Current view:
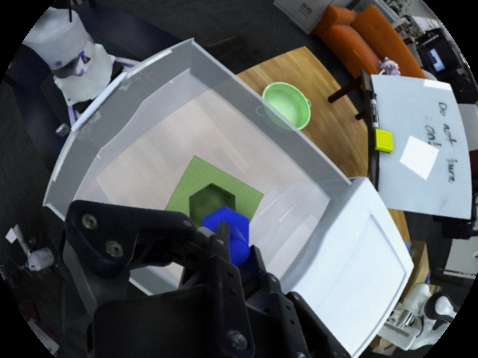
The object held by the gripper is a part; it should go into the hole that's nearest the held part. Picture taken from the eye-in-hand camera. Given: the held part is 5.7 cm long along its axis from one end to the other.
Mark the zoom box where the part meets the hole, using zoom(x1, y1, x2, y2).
zoom(140, 140, 290, 290)
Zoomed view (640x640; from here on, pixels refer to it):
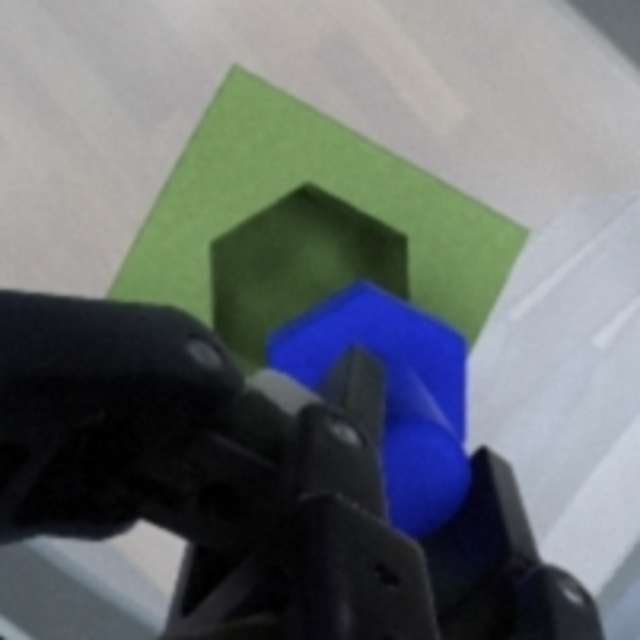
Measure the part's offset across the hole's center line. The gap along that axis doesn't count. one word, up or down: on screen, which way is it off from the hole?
down
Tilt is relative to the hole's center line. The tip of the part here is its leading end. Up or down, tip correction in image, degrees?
Down 7°
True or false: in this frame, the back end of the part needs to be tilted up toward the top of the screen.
True
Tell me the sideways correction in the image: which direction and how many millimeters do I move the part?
Left, 11.3 mm
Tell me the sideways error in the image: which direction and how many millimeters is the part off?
Right, 11.3 mm
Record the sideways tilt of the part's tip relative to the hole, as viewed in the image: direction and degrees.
Right, 2°
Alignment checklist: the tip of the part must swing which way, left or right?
left
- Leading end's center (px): [362, 382]
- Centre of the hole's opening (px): [311, 297]
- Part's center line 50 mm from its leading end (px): [400, 470]
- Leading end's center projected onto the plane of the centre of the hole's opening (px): [359, 378]
